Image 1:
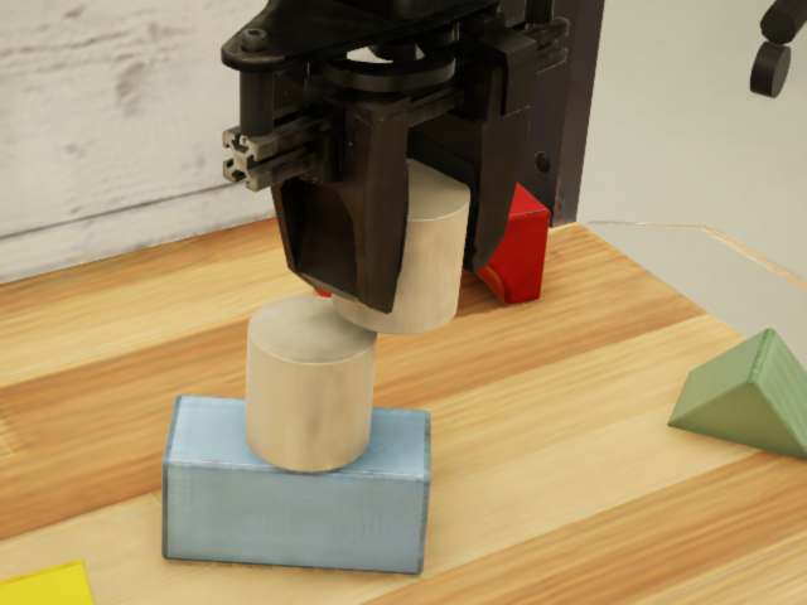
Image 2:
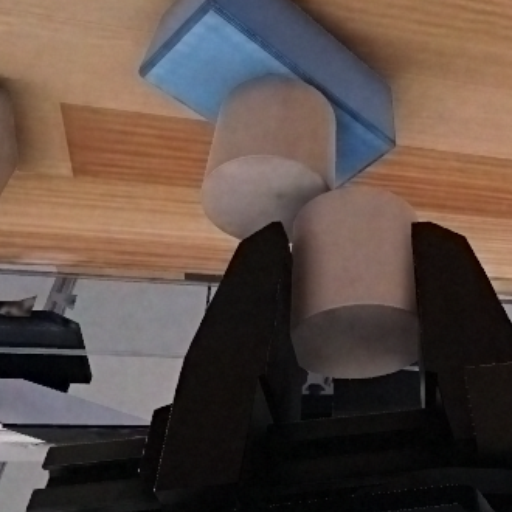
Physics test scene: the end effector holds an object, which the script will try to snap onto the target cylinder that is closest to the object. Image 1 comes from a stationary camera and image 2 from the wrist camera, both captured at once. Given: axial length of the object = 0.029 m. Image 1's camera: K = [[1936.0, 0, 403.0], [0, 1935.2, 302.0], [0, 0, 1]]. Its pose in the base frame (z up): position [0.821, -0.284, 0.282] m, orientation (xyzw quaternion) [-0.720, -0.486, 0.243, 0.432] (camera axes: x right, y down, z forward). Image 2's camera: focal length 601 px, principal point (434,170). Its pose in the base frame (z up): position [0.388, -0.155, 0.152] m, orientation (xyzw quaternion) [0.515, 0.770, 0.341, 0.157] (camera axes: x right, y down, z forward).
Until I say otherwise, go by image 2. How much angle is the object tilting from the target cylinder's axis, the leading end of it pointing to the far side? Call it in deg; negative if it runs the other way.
-1
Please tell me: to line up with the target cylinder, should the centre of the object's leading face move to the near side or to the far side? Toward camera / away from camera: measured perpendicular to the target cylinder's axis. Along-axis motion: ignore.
near side
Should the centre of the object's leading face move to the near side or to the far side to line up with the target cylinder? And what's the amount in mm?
near side, 4 mm
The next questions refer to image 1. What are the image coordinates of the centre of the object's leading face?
(394,302)
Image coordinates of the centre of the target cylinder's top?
(312,327)
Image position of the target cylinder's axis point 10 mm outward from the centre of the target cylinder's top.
(314,288)
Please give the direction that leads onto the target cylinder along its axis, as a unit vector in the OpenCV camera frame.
[-0.07, 0.86, 0.51]
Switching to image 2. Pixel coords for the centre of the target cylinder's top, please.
(268,204)
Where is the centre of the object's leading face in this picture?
(356,228)
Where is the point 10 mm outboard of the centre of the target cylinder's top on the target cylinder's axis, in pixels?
(264,240)
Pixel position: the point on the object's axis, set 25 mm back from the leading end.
(359,325)
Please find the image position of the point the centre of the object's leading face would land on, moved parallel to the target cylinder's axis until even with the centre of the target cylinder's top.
(356,220)
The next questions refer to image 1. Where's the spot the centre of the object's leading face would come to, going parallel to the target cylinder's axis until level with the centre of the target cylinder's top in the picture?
(393,311)
